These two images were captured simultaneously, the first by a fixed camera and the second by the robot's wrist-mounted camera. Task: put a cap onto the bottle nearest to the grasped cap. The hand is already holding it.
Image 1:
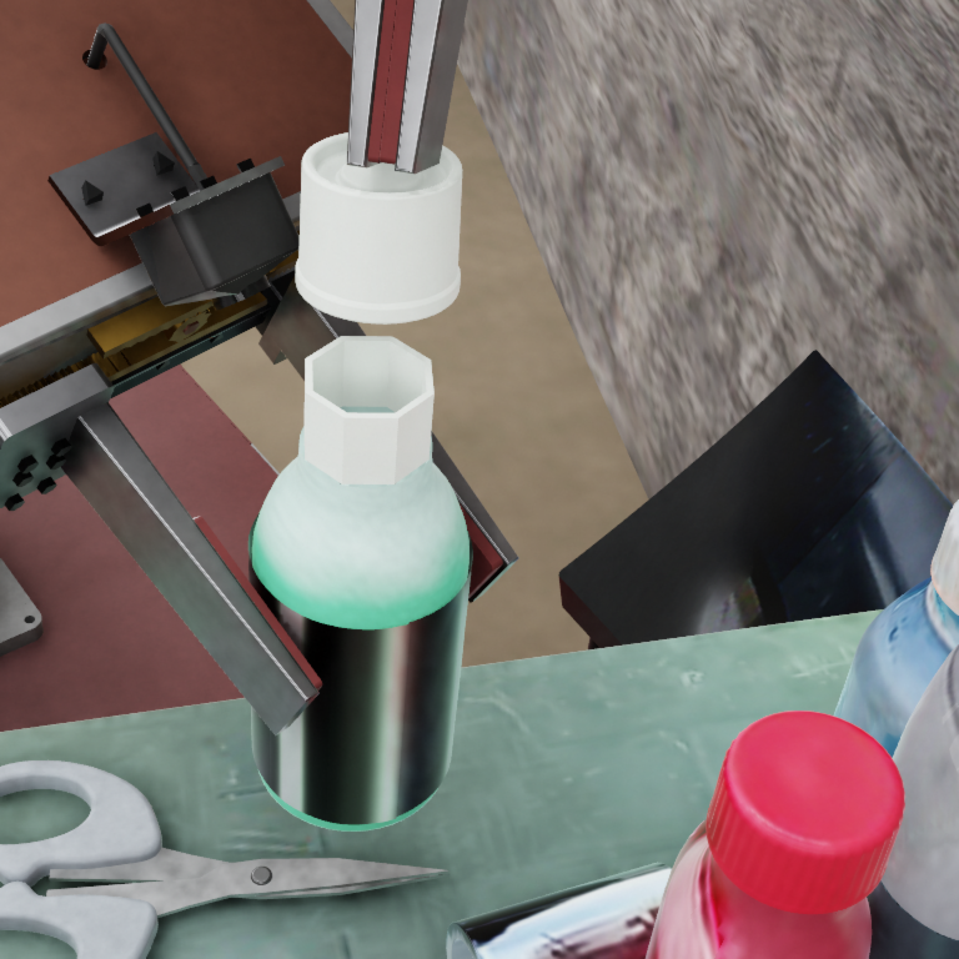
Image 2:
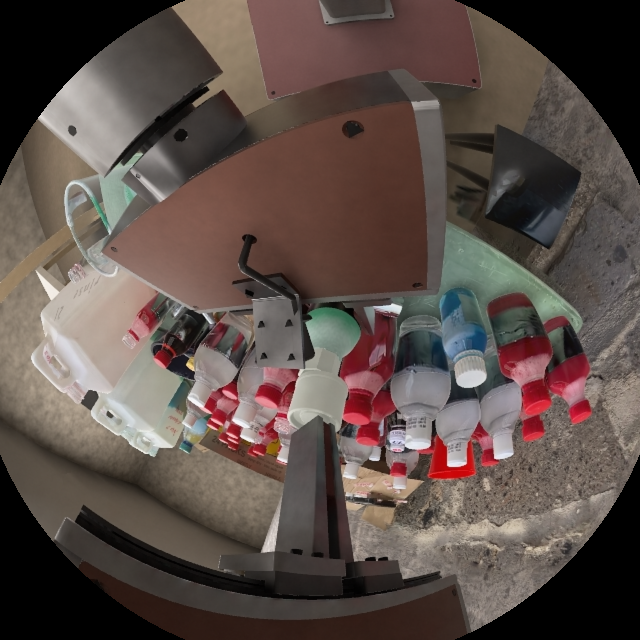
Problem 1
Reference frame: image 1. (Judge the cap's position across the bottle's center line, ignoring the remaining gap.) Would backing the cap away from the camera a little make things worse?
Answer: Yes
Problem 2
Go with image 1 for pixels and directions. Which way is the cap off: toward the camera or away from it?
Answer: Away from the camera, 13.2 mm.
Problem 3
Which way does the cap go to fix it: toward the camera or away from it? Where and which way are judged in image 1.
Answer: Toward the camera, 13.2 mm.
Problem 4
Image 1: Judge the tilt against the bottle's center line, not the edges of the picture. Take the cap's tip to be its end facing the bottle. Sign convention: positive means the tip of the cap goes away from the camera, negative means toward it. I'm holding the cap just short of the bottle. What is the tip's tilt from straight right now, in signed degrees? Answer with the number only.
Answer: -8
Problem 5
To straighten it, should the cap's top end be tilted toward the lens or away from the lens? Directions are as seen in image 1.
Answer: Toward the lens, 8 degrees.
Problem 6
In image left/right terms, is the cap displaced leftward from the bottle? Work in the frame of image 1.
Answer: No
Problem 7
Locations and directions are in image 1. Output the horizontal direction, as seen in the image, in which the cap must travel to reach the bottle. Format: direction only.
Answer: left
